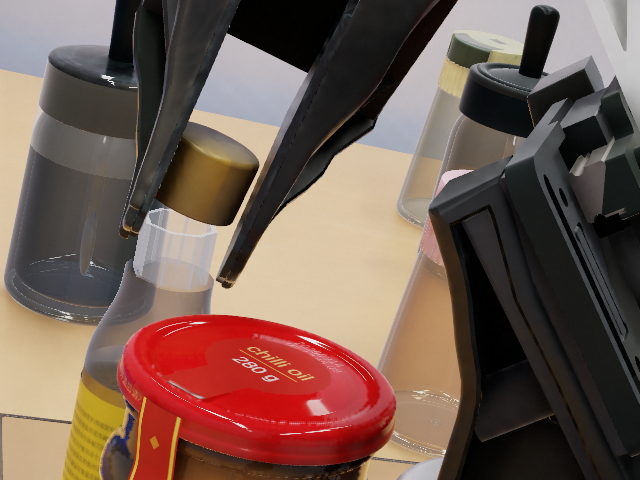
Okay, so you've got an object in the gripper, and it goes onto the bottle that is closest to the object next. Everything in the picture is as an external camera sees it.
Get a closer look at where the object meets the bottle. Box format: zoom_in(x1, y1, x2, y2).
zoom_in(100, 120, 240, 260)
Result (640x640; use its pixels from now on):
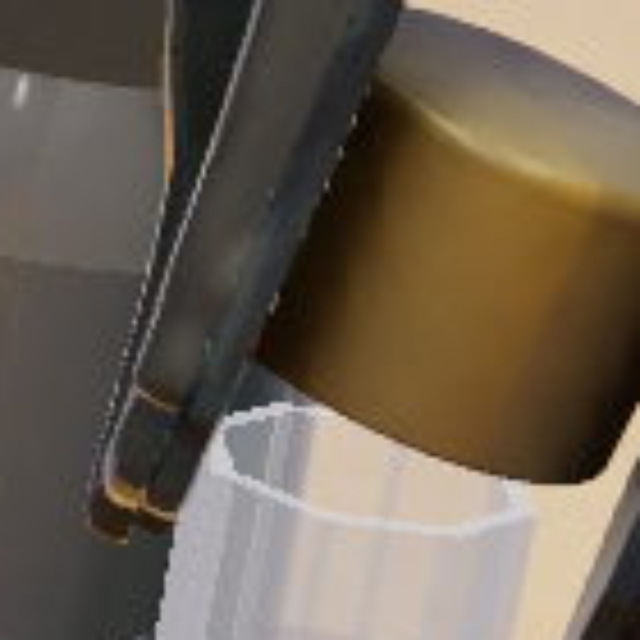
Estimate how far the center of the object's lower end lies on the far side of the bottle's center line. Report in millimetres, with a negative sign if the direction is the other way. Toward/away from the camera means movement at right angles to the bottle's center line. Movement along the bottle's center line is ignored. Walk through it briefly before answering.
Lower end at (402, 377), bottle at (366, 468)
Gap along the axis ≈ 3.8 mm
Pushed straight on, it lands at (390, 435)
Its miss has a component of 37.3 px to the far side
Scale that way ≈ 5.4 px/mm
Offset = 37.3 / 5.4 = 6.9 mm
Answer: +6.9
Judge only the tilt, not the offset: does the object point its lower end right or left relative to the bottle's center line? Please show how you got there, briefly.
Lower end at (402, 377)
10 mm back along its center line: (470, 232)
If it were straight, that would be at (434, 222)
The difference has a component of 38.2 px right
At about 16.71 px/mm, that's 38.2 / 16.71 = 2.3 mm
Its tail end leans asin(2.3 / 10) = 13° that way, so its lower end points left
Answer: Left
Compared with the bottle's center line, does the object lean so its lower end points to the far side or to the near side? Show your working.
If it were straight, the object would be seen about 72° from end-on
It's seen about 74° from end-on
Its tail end leans 74 - 72 = 2° to the far side, so its lower end points to the near side
Answer: Near side
